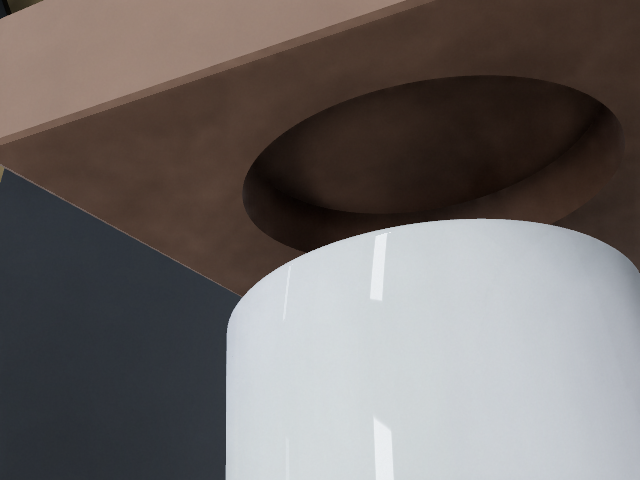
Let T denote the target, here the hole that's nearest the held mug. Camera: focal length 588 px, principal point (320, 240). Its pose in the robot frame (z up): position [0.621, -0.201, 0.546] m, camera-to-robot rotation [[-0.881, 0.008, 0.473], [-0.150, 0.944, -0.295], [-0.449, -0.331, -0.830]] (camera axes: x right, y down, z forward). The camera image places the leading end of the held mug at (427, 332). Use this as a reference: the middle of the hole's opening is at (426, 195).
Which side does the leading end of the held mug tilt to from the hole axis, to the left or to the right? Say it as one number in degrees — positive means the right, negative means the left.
-1

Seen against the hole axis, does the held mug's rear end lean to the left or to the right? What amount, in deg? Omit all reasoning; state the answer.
1° right

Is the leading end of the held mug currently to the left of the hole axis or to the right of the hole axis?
Left

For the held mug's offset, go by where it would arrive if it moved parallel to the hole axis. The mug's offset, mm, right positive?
-4.0 mm

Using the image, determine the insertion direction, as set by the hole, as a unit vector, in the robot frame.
[0.23, -0.97, 0.00]

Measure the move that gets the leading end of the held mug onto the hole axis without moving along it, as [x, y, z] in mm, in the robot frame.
[-3.6, -0.9, -1.4]

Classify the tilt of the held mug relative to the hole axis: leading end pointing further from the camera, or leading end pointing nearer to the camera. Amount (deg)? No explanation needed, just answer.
11° further

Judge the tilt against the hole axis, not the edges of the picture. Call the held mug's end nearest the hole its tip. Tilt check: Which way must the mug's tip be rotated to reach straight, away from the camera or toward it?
The tip must be rotated 11° toward the camera.

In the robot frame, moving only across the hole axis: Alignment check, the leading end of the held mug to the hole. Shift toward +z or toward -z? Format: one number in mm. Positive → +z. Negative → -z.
-1.4

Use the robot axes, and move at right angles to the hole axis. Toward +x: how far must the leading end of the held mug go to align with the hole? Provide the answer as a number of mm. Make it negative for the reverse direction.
-3.6
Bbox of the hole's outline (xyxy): [242, 75, 624, 262]
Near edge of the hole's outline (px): (413, 82)
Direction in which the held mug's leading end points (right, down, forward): [-0.04, -0.83, 0.56]
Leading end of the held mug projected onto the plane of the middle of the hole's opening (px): (408, 196)
